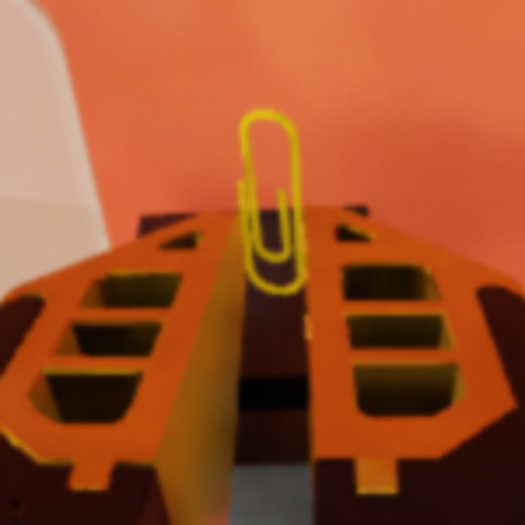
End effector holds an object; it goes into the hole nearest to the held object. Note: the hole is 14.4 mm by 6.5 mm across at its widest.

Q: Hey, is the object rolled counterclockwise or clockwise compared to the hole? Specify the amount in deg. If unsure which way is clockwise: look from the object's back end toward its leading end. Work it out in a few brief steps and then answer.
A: Across its leading end, its midline runs from [256, 289] to [297, 296]
Matched to the hole, that would run from [255, 293] to [298, 292]
So it's rolled about 15° clockwise
So: clockwise, 15°
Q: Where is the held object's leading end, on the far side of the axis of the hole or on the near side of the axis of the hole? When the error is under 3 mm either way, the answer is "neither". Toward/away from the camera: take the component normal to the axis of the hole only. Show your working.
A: Leading end at [276, 293], hole at [271, 393]
Gap along the axis ≈ 11.9 mm
Pushed straight in, it lands at [282, 343]
Its miss has a component of 48.2 px to the far side
Scale that way ≈ 5.02 px/mm
Offset = 48.2 / 5.02 = 9.6 mm
So: far side
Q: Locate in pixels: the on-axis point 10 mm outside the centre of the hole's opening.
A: [266, 351]
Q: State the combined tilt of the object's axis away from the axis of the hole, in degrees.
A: 1°
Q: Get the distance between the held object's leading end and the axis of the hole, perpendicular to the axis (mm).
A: 9.9 mm
